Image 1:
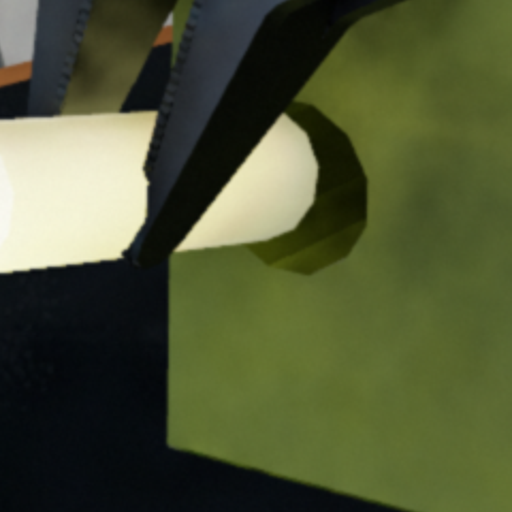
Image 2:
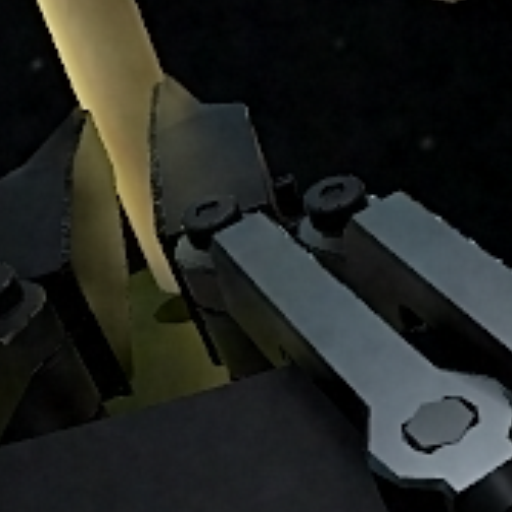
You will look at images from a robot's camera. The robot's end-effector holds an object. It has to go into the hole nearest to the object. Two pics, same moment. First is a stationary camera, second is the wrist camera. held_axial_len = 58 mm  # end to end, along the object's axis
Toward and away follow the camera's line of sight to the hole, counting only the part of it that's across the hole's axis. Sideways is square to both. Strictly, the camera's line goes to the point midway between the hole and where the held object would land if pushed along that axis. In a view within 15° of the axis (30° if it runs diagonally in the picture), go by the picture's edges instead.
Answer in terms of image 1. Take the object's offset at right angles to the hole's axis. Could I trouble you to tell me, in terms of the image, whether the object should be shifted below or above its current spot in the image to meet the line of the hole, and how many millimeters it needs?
Below, 3 mm
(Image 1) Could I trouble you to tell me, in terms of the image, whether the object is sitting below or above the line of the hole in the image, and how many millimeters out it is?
Above, 3 mm
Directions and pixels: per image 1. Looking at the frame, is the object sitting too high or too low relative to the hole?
Too high
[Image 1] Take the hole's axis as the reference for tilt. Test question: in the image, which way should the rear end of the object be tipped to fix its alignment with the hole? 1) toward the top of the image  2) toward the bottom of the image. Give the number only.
2
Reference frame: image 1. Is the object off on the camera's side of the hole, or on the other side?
the camera's side
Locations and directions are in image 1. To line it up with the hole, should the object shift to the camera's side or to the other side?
the other side
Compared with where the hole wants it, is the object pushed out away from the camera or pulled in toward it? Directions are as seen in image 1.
Pulled in
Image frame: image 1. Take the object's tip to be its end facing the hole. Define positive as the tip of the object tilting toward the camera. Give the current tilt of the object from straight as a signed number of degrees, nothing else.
-9.3
